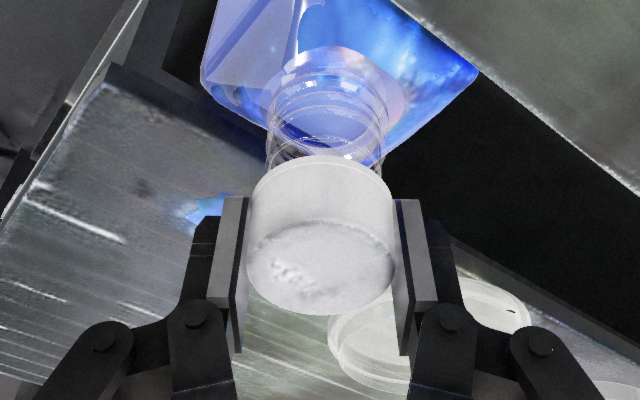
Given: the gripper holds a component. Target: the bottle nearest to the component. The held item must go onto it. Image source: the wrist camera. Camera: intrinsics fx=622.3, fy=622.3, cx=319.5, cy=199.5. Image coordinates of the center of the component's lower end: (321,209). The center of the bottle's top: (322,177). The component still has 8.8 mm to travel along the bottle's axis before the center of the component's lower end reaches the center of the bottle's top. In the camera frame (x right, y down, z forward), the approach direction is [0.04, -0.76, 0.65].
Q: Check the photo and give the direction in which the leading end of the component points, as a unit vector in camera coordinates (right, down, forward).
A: [0.02, -0.69, 0.72]
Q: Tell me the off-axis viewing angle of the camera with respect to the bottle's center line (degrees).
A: 48
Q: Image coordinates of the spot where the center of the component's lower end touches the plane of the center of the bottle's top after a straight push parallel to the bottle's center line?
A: (322,186)
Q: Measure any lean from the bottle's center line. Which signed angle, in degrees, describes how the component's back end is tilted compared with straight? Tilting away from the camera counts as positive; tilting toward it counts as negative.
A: -6°
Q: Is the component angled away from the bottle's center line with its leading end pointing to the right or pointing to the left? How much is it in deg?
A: 1° left
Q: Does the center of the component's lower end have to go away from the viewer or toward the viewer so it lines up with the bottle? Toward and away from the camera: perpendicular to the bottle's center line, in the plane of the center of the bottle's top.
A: toward
